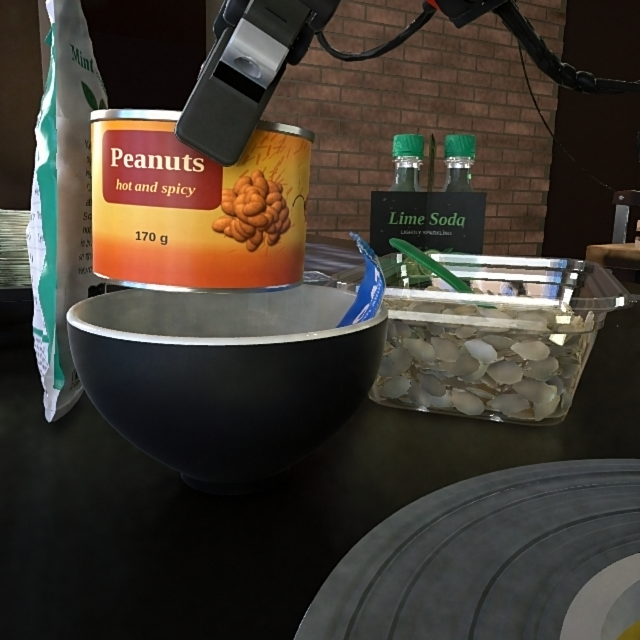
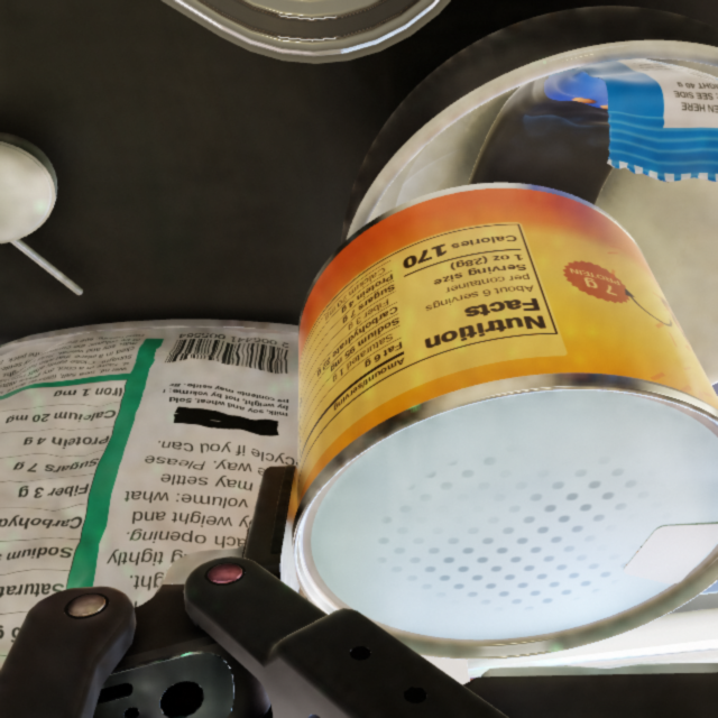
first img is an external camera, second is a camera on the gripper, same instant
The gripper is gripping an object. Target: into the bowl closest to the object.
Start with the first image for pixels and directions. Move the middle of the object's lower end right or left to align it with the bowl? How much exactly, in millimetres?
right, 12.1 mm
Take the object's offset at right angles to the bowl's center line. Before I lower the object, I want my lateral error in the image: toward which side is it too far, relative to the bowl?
The left.
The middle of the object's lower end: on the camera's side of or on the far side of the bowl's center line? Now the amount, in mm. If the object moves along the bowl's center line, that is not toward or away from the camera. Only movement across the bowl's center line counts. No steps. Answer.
far side, 25.3 mm
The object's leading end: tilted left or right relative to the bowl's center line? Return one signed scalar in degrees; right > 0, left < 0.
-3
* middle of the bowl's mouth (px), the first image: [233, 303]
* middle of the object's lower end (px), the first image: [201, 276]
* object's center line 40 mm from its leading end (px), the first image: [204, 177]
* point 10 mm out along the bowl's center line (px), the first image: [232, 276]
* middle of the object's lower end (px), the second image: [474, 336]
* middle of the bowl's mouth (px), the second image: [585, 284]
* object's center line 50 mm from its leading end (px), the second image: [514, 508]
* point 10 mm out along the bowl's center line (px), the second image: [595, 312]
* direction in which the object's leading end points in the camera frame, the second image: [-0.05, -0.68, 0.73]
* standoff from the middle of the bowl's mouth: 6.7 mm
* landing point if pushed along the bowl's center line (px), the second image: [470, 317]
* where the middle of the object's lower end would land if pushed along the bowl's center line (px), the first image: [201, 292]
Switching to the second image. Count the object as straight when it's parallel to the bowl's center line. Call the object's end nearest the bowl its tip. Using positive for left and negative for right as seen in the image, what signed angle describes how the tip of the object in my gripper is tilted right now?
2°
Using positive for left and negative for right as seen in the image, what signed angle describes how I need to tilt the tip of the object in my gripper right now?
-2°
